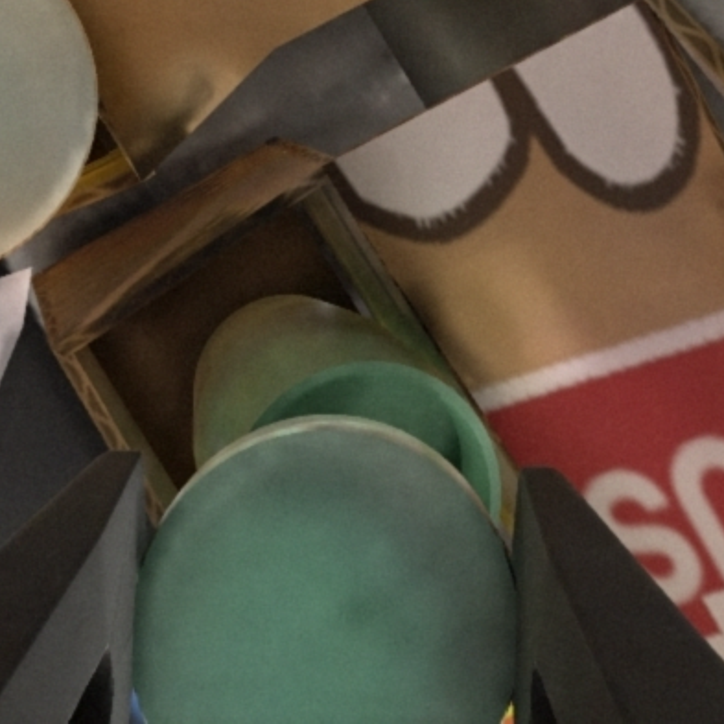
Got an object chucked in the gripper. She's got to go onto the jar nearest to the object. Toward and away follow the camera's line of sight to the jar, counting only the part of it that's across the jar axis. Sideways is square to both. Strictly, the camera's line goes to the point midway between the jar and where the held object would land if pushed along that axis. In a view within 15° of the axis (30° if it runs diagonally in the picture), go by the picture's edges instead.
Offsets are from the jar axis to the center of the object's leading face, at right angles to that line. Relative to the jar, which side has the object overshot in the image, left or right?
Left
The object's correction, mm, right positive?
7.1 mm
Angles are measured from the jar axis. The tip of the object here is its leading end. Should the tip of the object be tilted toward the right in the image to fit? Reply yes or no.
no
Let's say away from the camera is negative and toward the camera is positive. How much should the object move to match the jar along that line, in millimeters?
+2.4 mm
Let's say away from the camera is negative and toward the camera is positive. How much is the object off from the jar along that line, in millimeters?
-2.4 mm
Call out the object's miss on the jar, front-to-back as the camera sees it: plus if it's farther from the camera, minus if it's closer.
+2.4 mm
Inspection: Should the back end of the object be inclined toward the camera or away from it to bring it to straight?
The back end should be inclined 13° away from the camera.
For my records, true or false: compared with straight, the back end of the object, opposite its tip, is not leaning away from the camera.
True
